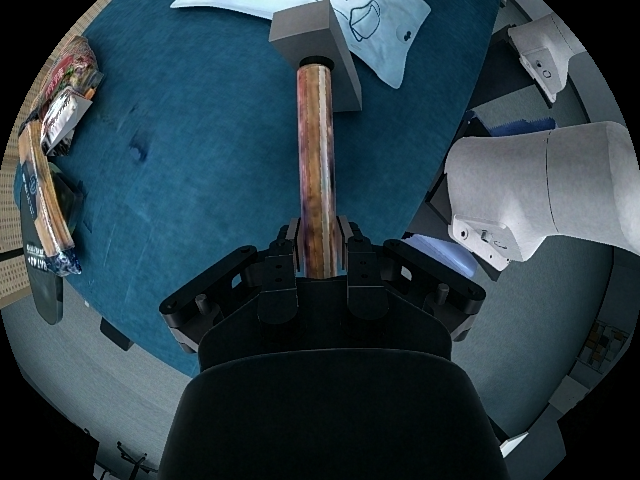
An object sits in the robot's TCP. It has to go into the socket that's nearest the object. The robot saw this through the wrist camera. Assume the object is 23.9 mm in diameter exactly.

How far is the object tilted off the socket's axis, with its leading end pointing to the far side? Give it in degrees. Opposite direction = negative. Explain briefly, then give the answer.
If it were straight, the object would be seen about 56° from end-on
It's seen about 60° from end-on
Its back end leans 60 - 56 = 4° to the far side, so its leading end points to the near side
Answer: -4

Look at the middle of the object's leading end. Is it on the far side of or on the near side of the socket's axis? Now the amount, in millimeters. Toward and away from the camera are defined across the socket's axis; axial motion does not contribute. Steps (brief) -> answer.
Leading end at x=313, y=70, socket at x=316, y=65
Gap along the axis ≈ 4.7 mm
Pushed straight in, it lands at x=313, y=65
Its miss has a component of 0.3 px to the far side
Scale that way ≈ 0.72 px/mm
Offset = 0.3 / 0.72 = 0.4 mm
Answer: 0.4 mm to the far side

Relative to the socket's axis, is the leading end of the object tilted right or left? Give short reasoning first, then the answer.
Leading end at x=313, y=70
50 mm back along its center line: x=315, y=131
If it were straight, that would be at x=311, y=130
The difference has a component of 4.3 px right
At about 1.48 px/mm, that's 4.3 / 1.48 = 2.9 mm
Its back end leans asin(2.9 / 50) = 3° that way, so its leading end points left
Answer: Left
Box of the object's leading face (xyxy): [297, 62, 329, 77]
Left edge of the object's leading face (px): x=297, y=71
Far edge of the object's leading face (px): x=313, y=77
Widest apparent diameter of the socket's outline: 36 px
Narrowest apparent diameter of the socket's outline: 19 px
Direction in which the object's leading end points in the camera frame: [-0.04, -0.97, -0.22]
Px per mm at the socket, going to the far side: 0.7
